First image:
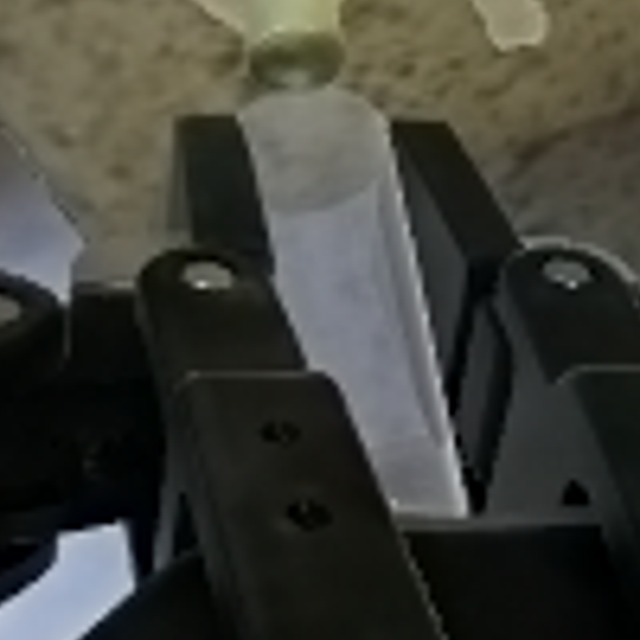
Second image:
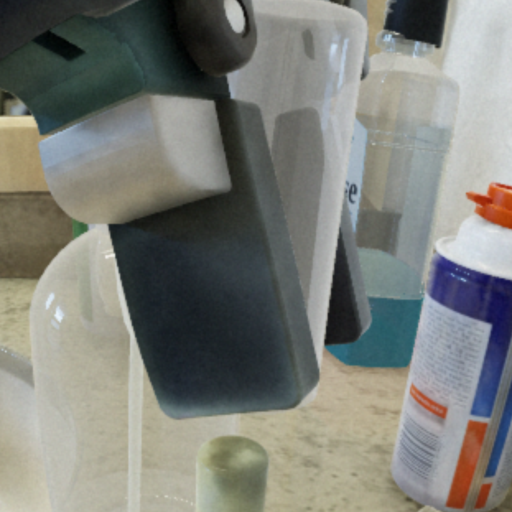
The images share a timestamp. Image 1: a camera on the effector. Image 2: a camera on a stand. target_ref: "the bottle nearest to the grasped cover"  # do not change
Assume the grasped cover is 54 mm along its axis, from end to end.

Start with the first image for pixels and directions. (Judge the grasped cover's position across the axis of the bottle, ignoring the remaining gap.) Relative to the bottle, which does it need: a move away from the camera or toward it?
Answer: toward
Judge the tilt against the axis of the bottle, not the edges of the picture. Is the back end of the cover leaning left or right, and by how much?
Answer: Right, 3.5°
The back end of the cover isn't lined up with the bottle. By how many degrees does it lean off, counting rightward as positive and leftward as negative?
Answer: +3.5°
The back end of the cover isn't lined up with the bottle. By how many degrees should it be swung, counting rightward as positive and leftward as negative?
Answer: -3.5°
